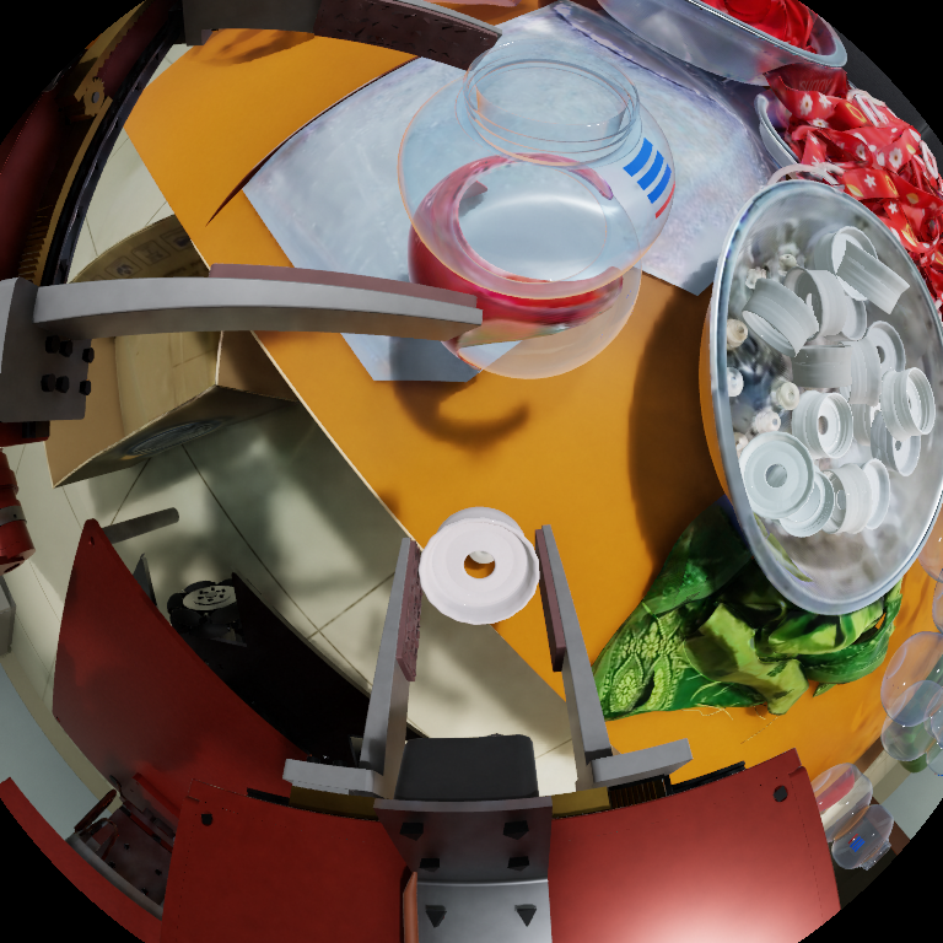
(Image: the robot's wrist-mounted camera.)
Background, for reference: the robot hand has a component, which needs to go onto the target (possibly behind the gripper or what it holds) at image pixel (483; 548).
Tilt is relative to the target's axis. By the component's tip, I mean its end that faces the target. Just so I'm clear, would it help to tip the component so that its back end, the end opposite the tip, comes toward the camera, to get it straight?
Yes

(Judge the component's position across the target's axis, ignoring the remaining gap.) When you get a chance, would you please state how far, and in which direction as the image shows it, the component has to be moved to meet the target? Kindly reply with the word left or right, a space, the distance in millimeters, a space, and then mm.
right 1.8 mm

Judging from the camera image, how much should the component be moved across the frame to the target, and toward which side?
1.8 mm toward the right

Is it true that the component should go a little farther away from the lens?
Yes

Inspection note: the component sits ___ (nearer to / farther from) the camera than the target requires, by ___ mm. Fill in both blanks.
Nearer to, 7.1 mm
